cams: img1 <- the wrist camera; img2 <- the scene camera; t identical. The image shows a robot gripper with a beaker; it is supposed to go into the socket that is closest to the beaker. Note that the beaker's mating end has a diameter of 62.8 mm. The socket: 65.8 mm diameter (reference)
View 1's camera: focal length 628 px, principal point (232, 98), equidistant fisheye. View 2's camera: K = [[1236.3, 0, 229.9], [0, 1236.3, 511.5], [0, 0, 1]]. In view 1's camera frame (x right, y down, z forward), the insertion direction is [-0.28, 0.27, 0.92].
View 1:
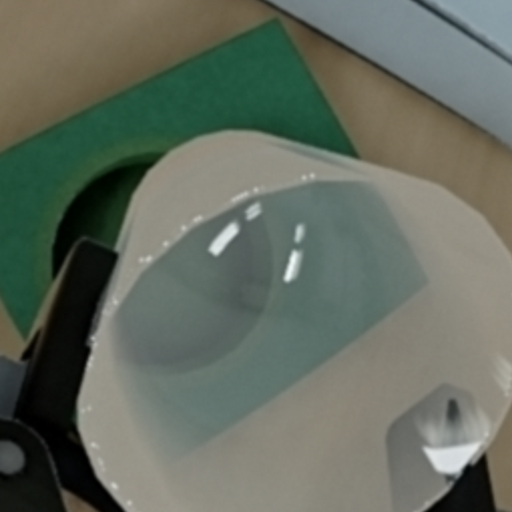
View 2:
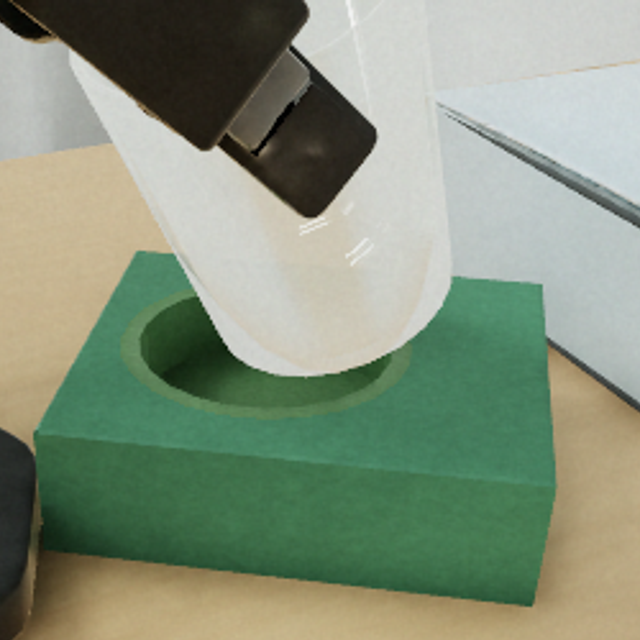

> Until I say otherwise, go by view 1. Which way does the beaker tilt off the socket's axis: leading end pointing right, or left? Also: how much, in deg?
5 deg right
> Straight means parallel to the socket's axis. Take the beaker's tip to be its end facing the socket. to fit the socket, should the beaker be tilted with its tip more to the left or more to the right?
left
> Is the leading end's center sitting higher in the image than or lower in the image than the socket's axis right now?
higher
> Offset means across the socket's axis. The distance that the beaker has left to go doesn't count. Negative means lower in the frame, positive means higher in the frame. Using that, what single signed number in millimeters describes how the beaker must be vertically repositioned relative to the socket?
-6.3 mm
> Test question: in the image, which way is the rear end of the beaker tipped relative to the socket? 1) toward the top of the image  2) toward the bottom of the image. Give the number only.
2
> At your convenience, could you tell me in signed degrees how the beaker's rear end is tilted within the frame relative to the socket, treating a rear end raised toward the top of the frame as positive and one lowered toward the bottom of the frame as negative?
-21°
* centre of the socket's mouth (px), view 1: (165, 263)
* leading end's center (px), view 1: (234, 240)
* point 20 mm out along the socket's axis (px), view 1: (178, 262)
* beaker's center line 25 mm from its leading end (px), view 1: (253, 273)
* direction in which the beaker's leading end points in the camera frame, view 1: [-0.17, -0.10, 0.98]
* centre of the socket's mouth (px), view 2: (265, 342)
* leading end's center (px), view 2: (332, 290)
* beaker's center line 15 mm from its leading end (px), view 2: (317, 243)
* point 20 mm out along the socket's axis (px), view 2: (267, 271)
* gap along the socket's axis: 17.7 mm
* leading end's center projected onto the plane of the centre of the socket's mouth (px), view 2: (328, 353)
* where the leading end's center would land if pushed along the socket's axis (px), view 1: (218, 243)
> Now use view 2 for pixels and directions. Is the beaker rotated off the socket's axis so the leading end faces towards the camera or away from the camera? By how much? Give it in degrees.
14 deg away
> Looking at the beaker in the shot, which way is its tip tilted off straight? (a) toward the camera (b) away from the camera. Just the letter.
b
